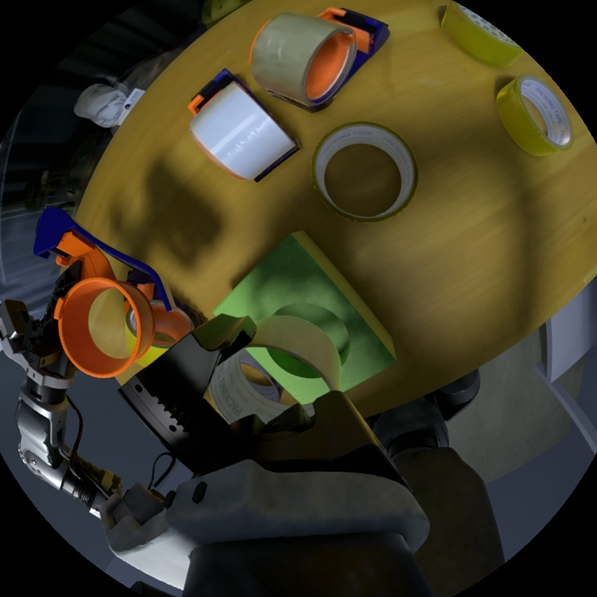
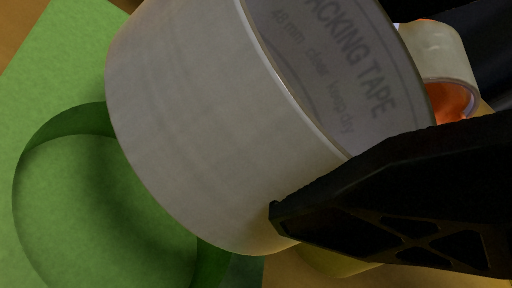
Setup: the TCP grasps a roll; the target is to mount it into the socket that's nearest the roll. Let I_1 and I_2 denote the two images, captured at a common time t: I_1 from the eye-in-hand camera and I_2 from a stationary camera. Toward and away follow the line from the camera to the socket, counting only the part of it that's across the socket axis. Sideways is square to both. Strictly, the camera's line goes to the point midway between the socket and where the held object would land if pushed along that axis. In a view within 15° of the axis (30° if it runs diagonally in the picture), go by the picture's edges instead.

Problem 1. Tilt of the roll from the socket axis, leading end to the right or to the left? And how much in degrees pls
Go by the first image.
left, 1 deg

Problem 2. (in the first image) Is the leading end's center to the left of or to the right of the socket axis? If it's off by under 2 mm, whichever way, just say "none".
left

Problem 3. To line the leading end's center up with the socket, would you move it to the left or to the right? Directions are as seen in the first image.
right

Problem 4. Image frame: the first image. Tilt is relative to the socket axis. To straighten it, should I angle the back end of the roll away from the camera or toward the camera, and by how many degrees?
Away from the camera, 5 degrees

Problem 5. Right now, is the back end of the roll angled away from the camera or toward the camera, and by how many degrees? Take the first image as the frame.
Toward the camera, 5 degrees

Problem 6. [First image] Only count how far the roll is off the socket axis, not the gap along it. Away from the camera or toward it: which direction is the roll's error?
Toward the camera.

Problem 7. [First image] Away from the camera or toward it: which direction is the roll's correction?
Away from the camera.
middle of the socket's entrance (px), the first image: [305, 343]
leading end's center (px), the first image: [286, 366]
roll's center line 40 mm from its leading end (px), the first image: [270, 399]
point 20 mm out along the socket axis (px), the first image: [300, 355]
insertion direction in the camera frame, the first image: [0.23, -0.33, 0.92]
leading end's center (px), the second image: [227, 123]
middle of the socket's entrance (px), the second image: [139, 203]
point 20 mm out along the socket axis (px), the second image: [168, 181]
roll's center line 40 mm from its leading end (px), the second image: [333, 50]
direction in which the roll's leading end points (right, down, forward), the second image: [-0.69, 0.43, 0.58]
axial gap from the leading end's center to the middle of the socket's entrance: 47.6 mm
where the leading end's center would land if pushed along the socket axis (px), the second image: [150, 185]
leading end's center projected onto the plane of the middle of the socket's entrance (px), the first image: [300, 336]

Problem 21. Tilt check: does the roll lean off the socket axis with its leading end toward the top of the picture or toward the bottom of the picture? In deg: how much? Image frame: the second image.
up, 3 deg

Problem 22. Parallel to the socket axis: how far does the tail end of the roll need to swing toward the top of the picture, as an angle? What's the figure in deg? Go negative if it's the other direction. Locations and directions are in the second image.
3
